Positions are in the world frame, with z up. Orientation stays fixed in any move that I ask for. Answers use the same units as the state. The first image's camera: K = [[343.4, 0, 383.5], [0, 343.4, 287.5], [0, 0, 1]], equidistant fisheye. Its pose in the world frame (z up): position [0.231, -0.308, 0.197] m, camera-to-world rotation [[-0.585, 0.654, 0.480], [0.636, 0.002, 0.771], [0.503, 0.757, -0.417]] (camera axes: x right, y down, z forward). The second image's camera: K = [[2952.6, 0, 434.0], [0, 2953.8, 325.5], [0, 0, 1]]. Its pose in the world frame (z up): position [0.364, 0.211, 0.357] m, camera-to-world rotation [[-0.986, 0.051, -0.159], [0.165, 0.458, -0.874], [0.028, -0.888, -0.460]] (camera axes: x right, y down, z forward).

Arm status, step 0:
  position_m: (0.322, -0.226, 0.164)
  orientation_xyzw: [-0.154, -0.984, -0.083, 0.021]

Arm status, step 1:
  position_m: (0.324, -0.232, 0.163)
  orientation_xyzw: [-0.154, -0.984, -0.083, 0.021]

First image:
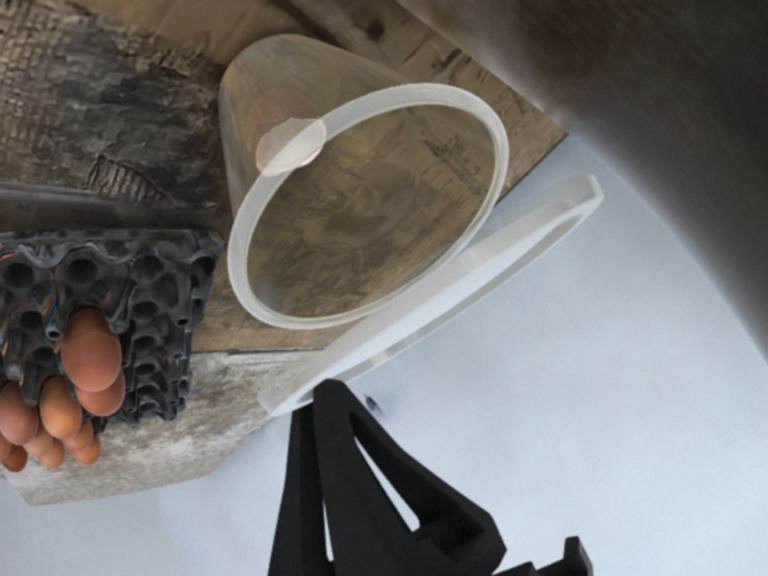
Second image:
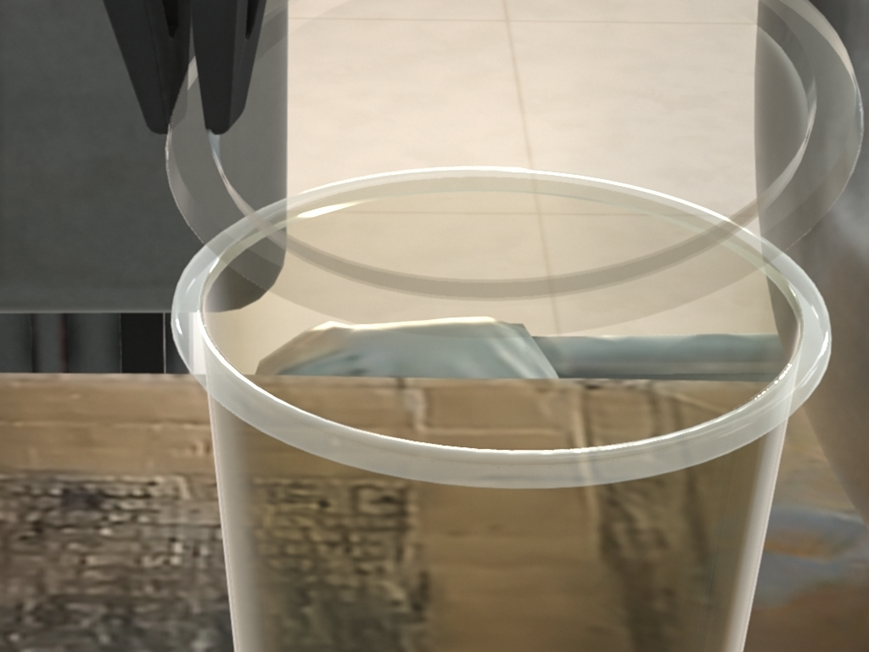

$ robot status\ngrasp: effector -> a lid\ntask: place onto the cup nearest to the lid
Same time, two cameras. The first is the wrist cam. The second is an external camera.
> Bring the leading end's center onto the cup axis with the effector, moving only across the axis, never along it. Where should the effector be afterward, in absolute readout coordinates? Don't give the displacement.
(0.325, -0.228, 0.163)

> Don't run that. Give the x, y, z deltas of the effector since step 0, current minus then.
(0.002, -0.006, -0.001)
